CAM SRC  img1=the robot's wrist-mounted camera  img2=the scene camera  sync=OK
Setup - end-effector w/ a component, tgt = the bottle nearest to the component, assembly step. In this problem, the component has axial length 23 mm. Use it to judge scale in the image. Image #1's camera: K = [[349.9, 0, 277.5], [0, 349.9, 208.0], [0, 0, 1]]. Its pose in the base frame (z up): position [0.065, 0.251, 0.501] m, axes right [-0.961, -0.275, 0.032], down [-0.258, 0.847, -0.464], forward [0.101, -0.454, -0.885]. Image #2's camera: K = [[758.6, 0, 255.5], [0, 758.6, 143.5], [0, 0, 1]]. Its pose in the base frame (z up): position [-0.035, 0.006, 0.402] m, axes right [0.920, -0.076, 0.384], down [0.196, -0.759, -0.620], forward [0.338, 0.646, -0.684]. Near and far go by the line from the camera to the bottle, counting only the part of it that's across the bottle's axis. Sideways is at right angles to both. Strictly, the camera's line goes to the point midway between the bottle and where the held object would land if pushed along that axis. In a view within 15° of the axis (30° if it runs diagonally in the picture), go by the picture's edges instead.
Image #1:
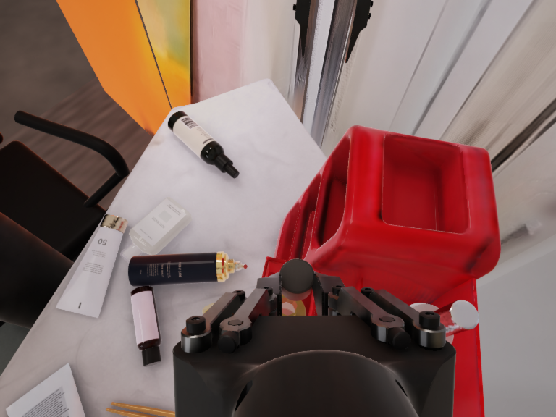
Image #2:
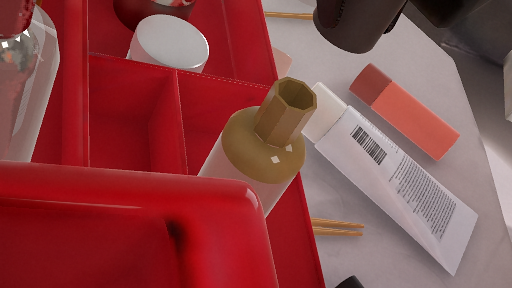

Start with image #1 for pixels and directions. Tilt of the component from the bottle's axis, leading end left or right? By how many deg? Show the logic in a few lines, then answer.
Leading end at (295, 284)
20 mm back along its center line: (296, 276)
If it were straight, that would be at (298, 275)
The difference has a component of 1.4 px left
At about 1.62 px/mm, that's 1.4 / 1.62 = 0.9 mm
Its rear end leans asin(0.9 / 20) = 3° that way, so its leading end points right
Final answer: right, 3°
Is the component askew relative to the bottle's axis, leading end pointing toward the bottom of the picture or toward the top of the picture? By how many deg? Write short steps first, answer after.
Leading end at (295, 284)
20 mm back along its center line: (296, 276)
If it were straight, that would be at (298, 275)
The difference has a component of 1.0 px toward the bottom of the picture
At about 1.59 px/mm, that's 1.0 / 1.59 = 0.6 mm
Its rear end leans asin(0.6 / 20) = 2° that way, so its leading end points toward the top of the picture
Final answer: up, 2°
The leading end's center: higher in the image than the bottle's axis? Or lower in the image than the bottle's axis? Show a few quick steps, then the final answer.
Leading end at (295, 284), bottle at (287, 305)
Gap along the axis ≈ 36.7 mm
Pushed straight on, it lands at (292, 297)
Its miss has a component of 8.0 px toward the top of the picture
Scale that way ≈ 1.34 px/mm
Offset = 8.0 / 1.34 = 6.0 mm
Final answer: higher
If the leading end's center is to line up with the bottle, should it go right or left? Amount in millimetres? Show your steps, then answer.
Leading end at (295, 284), bottle at (287, 305)
Gap along the axis ≈ 36.7 mm
Pushed straight on, it lands at (292, 297)
Its miss has a component of 4.8 px right
Scale that way ≈ 1.32 px/mm
Offset = 4.8 / 1.32 = 3.6 mm
Final answer: left, 3.6 mm
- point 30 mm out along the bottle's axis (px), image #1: (289, 296)
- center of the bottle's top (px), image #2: (296, 94)
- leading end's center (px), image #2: (342, 31)
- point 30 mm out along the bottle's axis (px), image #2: (334, 33)
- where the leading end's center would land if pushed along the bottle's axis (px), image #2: (293, 107)
